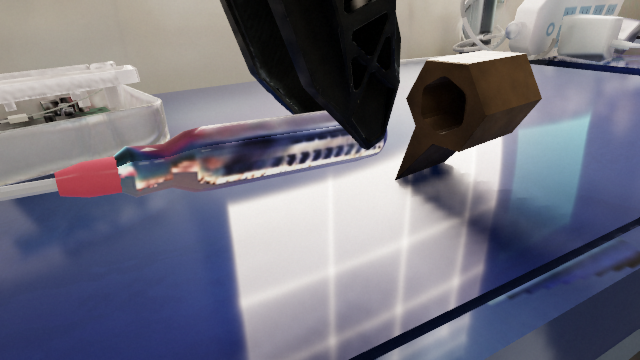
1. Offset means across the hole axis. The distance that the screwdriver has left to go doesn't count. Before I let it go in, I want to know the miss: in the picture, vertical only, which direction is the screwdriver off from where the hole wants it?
Down
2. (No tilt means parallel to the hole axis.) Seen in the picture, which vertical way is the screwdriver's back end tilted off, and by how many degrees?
Up, 4°
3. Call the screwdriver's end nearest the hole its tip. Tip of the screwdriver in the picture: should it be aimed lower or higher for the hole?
higher
